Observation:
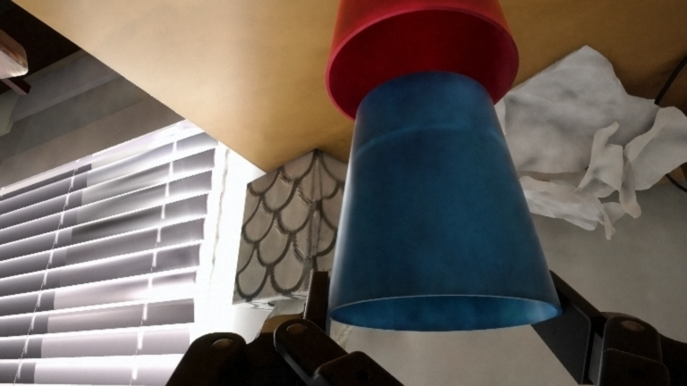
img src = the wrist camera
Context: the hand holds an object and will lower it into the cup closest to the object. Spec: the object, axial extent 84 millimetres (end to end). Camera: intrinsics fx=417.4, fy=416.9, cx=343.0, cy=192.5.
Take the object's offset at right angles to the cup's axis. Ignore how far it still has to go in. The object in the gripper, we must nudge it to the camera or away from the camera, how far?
To the camera, 11.5 mm.

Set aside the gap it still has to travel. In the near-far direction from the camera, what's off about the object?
It's too far from the camera.

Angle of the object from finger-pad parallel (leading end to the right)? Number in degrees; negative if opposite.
+1

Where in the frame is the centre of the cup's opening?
[418, 82]

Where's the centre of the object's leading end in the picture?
[422, 115]

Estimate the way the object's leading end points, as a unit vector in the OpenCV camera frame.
[0.02, -0.90, 0.43]

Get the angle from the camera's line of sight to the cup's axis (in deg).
51

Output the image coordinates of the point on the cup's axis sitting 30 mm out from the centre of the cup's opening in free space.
[423, 145]

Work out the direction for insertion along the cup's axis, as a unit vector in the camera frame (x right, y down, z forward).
[0.02, -0.91, 0.42]

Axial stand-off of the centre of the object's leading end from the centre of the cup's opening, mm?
8.2 mm

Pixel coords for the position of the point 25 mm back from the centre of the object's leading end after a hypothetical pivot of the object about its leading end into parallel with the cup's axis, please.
[426, 167]
